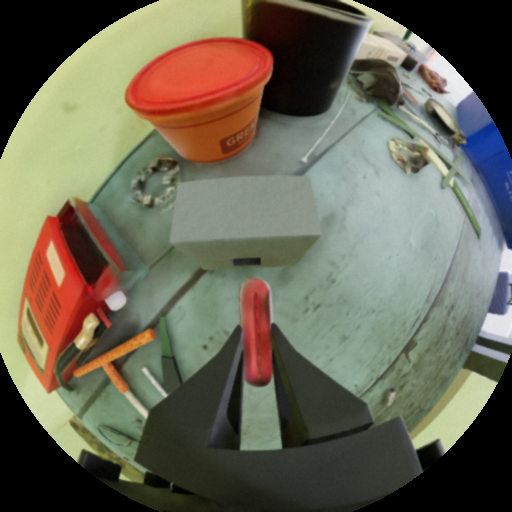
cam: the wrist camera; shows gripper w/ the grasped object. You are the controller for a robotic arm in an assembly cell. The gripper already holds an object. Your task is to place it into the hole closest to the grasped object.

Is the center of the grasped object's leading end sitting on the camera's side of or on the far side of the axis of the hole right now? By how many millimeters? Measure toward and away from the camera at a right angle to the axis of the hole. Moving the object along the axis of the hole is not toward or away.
Unclear from this view: somewhere between 7.0 mm to the camera's side and 4.0 mm to the far side. I'd look again from closer, or from another side.
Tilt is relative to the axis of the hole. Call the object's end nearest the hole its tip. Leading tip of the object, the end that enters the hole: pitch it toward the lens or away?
Away
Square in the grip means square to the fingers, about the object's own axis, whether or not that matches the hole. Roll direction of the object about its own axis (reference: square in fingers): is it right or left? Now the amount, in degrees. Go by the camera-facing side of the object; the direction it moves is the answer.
left, 9°
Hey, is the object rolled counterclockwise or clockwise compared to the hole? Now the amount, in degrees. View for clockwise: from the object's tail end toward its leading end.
counterclockwise, 10°
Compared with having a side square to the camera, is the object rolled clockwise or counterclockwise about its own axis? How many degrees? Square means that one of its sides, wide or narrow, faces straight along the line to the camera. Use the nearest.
counterclockwise, 10°
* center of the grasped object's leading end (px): [255, 279]
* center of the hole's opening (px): [246, 262]
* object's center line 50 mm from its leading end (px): [258, 360]
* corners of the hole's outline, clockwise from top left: [229, 258], [262, 257], [261, 264], [233, 266]
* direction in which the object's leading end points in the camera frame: [-0.04, -0.98, 0.19]
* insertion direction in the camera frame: [-0.05, -0.96, 0.27]
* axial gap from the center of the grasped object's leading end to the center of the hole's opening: 10.1 mm
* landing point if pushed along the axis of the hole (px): [254, 262]
